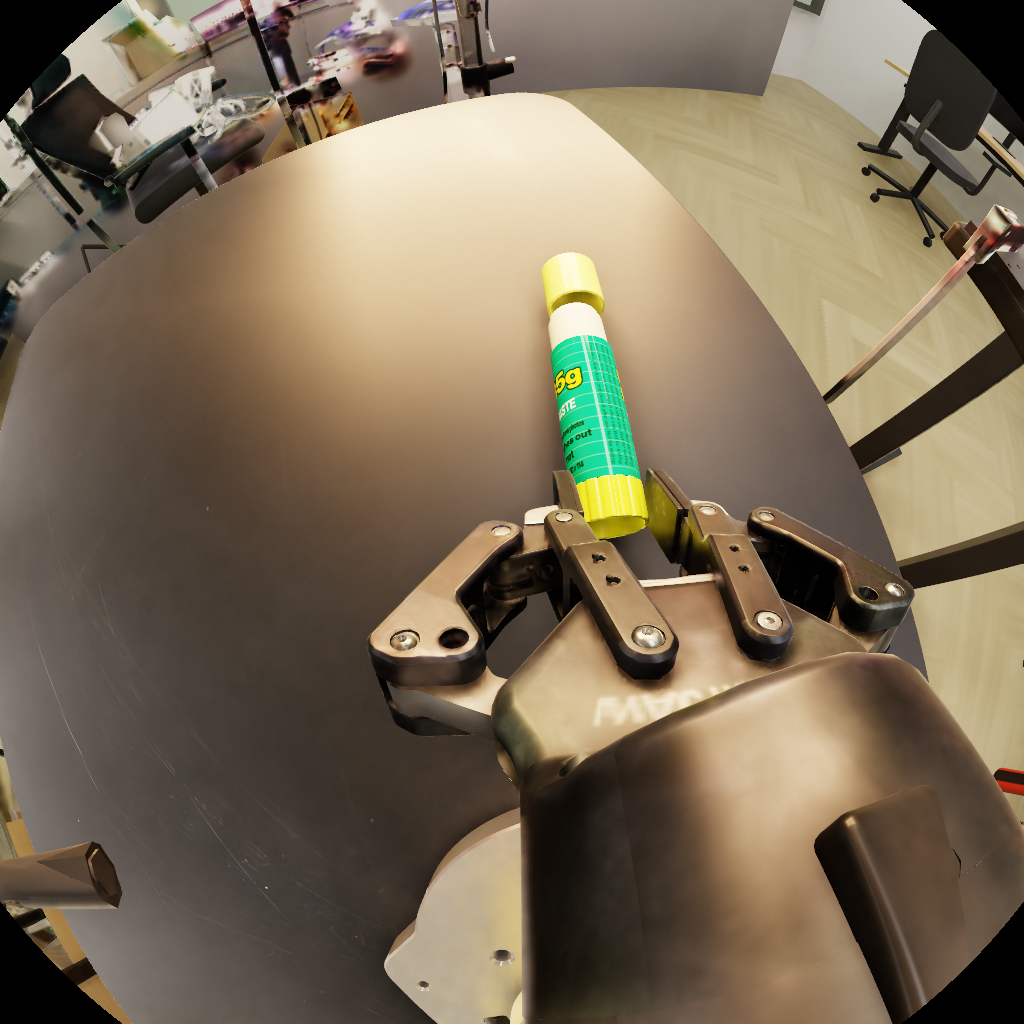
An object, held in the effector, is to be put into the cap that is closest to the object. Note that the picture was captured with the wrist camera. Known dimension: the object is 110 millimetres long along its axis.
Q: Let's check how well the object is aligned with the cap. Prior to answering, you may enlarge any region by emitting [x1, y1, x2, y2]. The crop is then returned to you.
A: [460, 210, 730, 480]
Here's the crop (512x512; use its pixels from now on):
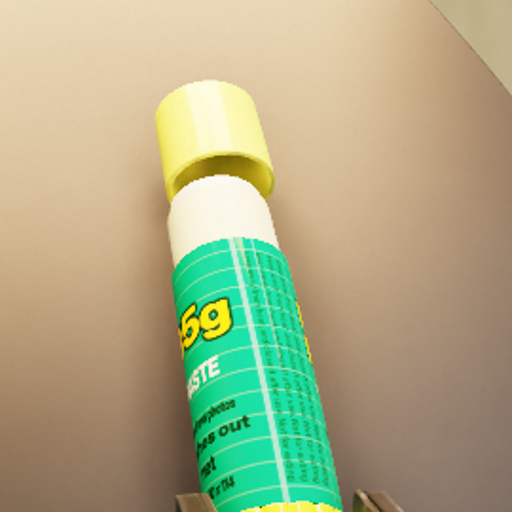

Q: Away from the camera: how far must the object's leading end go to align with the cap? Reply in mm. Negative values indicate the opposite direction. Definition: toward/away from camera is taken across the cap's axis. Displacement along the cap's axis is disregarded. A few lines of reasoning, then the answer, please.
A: Leading end at (215,207), cap at (221,188)
Gap along the axis ≈ 8.7 mm
Pushed straight in, it lands at (210,183)
Its miss has a component of 6.7 px towards the camera
Scale that way ≈ 2.32 px/mm
Offset = 6.7 / 2.32 = 2.9 mm
=> 2.9

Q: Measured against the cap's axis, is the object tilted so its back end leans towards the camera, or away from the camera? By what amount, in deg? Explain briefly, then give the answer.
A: If it were straight, the object would be seen about 51° from end-on
It's seen about 47° from end-on
Its back end leans 51 - 47 = 4° towards the camera, so its leading end points away from the camera
=> Towards, 4 degrees

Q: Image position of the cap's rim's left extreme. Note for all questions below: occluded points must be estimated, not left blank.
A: (171,197)

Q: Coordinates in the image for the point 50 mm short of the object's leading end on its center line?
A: (246,359)

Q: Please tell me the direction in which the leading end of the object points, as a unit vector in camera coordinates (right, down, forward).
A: [-0.07, -0.94, 0.34]

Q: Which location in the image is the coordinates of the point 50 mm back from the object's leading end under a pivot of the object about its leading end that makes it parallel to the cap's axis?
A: (246,367)

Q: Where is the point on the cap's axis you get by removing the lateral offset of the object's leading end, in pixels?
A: (226,211)
